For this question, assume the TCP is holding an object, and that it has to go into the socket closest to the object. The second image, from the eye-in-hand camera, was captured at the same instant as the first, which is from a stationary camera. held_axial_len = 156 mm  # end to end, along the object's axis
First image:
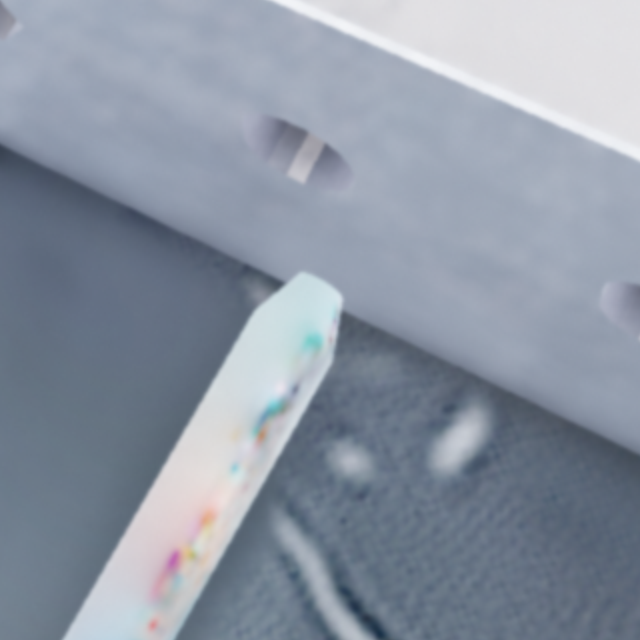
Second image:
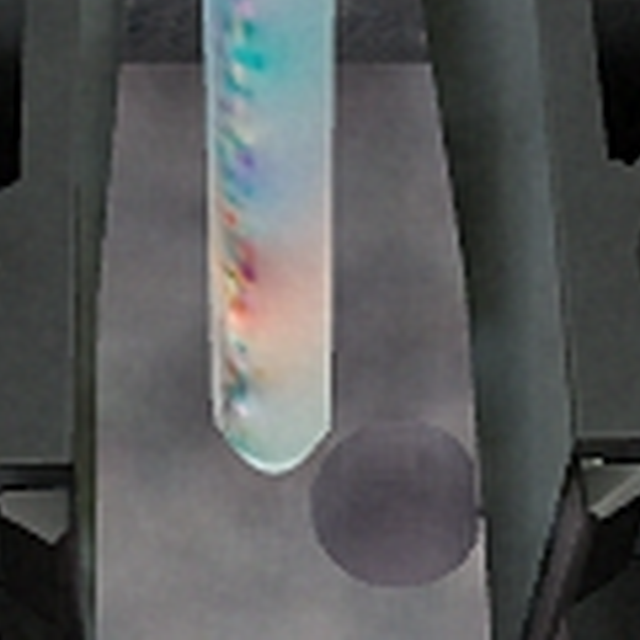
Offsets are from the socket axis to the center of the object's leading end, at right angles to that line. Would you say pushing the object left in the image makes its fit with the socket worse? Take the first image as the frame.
No
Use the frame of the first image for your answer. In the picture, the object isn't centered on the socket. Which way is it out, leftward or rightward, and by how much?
Rightward, 7 mm
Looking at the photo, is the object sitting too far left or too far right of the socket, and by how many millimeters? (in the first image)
Too far right, 7 mm
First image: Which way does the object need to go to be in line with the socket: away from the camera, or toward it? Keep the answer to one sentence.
It needs to go away from the camera.
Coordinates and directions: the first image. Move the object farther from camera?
Yes
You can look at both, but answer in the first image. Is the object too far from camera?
No
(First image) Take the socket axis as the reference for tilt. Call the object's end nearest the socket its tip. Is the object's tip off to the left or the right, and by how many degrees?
The right, 3°
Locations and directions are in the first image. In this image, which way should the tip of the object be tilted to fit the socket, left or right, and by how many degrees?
Left, 3 degrees
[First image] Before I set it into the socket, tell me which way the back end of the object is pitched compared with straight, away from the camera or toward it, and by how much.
Away from the camera by 5°
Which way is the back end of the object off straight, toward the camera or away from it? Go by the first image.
Away from the camera, by 5°.
